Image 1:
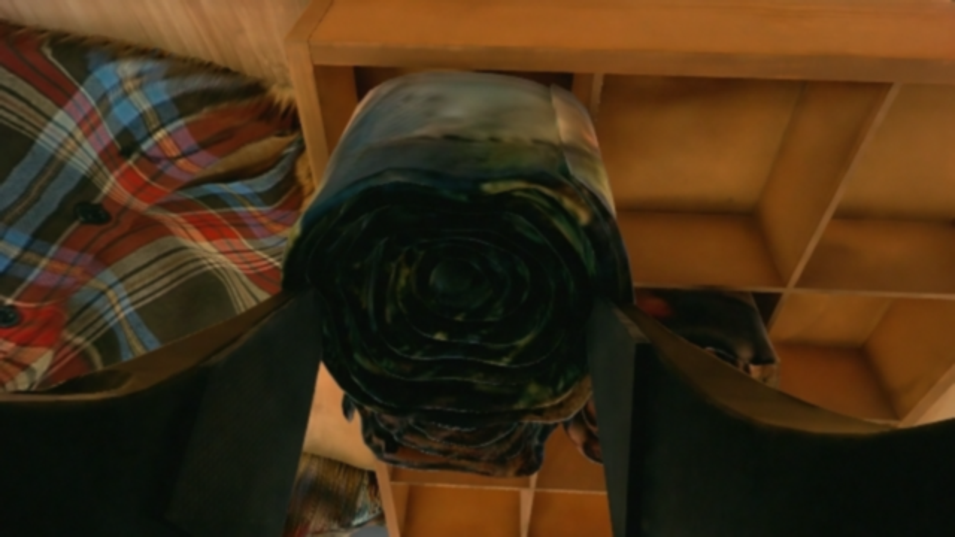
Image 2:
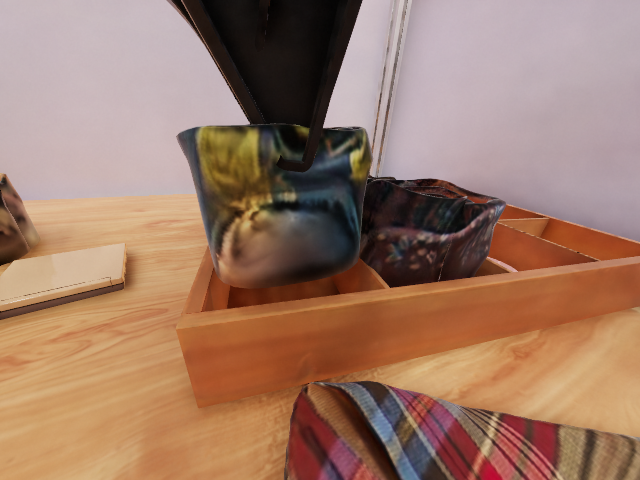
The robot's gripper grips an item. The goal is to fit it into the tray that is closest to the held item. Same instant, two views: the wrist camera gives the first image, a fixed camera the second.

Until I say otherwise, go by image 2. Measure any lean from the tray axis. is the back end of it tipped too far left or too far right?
left
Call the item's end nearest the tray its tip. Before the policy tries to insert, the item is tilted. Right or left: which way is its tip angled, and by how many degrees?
Right, 4 degrees
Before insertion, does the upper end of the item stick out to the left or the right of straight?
left
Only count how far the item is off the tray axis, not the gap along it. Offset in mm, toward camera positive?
-5.6 mm
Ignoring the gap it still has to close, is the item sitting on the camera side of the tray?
No
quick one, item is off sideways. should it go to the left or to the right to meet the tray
to the right
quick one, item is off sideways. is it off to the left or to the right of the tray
to the left
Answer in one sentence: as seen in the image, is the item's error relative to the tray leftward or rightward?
Its error is leftward.
